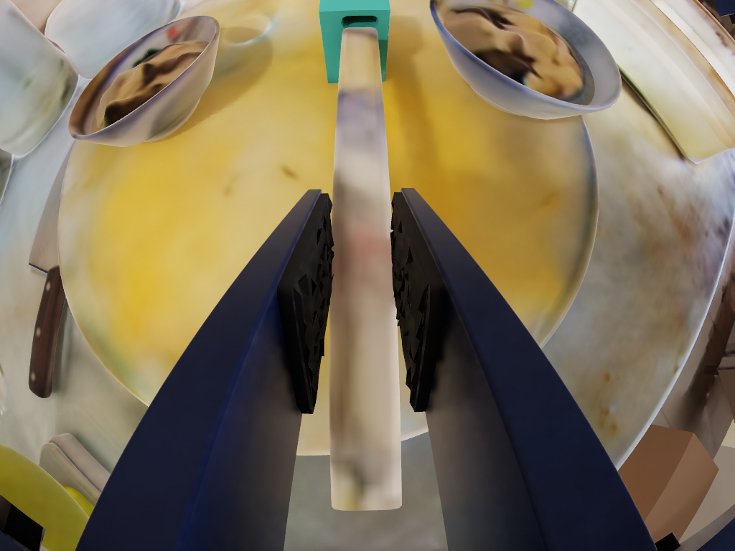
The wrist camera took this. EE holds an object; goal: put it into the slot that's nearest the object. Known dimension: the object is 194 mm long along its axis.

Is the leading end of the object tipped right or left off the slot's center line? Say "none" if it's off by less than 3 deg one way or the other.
none
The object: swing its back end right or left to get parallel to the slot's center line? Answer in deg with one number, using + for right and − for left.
+1
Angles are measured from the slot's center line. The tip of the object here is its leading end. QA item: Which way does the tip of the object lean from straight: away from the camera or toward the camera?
The tip leans 8° away from the camera.
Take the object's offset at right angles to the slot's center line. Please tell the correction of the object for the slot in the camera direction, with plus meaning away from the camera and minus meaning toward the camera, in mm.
+2.8 mm
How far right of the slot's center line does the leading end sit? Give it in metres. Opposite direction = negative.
-0.0002
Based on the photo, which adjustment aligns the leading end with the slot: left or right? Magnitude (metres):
right, 0.0002 m
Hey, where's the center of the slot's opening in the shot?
(359, 22)
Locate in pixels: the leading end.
(359, 32)
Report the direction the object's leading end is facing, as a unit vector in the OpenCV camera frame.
[-0.02, -0.94, 0.34]
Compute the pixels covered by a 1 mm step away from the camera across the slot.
1.4
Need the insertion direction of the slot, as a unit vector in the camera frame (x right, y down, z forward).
[-0.03, -0.98, 0.20]
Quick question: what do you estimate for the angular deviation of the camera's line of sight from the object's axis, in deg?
28 deg
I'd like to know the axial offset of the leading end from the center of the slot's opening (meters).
0.0146 m
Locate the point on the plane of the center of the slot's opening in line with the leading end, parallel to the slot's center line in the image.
(359, 18)
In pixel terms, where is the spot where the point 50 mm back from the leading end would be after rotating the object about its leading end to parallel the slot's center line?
(361, 99)
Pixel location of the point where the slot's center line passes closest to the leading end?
(360, 36)
